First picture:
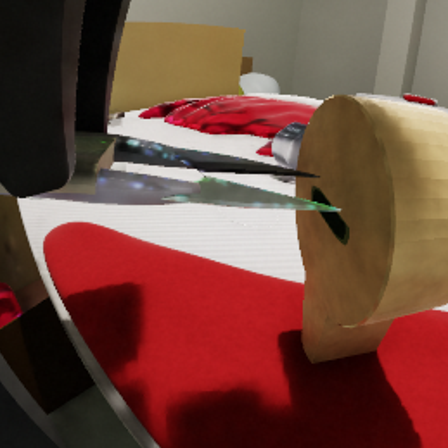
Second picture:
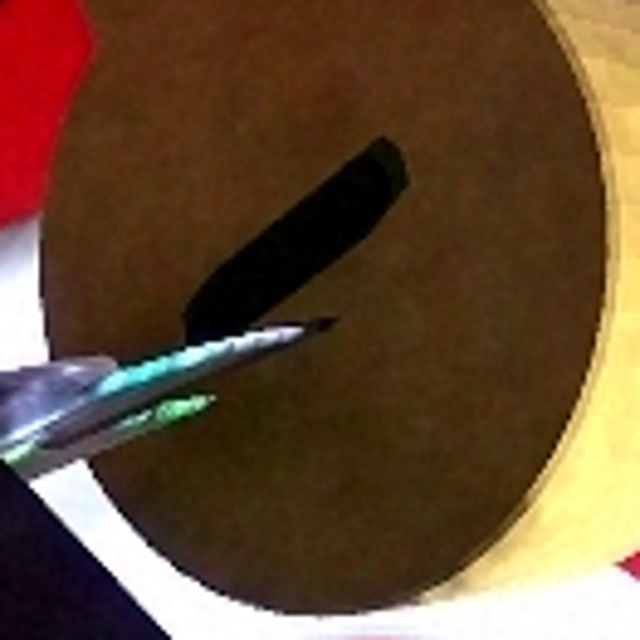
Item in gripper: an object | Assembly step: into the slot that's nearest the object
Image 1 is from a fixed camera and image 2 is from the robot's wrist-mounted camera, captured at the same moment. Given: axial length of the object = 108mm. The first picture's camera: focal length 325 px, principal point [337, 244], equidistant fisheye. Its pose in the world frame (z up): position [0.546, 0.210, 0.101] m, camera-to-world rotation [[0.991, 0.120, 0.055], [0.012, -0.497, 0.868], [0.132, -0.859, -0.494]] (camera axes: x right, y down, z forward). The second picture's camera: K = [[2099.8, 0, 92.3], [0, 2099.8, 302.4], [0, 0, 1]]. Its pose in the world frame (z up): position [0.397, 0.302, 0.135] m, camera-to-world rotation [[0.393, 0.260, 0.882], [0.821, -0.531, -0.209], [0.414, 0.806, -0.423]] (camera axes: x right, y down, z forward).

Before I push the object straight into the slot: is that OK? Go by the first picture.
Not yet. Tilt the object's tail end 9 deg toward the bottom of the picture and 8 deg to the far side, pivoting on its leading end. Shift the object 4 mm toward the bottom of the picture and 7 mm to the far side. Then guide it straight in.

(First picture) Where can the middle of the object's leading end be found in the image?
[334, 193]

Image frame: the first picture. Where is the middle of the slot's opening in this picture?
[327, 211]

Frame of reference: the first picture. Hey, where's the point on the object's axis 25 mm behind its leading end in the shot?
[223, 177]

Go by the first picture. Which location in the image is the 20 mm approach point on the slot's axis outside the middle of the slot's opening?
[245, 217]

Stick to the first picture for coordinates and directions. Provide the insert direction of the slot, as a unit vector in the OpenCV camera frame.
[0.91, -0.09, 0.40]

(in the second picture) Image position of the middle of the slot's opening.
[290, 252]

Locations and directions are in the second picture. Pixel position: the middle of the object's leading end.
[285, 354]

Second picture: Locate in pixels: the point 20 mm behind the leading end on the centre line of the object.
[129, 408]

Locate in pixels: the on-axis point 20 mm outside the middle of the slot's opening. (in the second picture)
[116, 240]

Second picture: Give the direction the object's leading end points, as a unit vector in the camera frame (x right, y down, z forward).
[0.62, -0.17, 0.76]

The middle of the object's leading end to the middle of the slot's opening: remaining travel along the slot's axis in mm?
1 mm

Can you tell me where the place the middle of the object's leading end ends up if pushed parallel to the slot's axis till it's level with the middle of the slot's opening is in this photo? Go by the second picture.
[292, 354]

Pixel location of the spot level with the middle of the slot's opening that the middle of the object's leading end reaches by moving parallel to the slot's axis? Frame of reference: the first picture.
[338, 193]
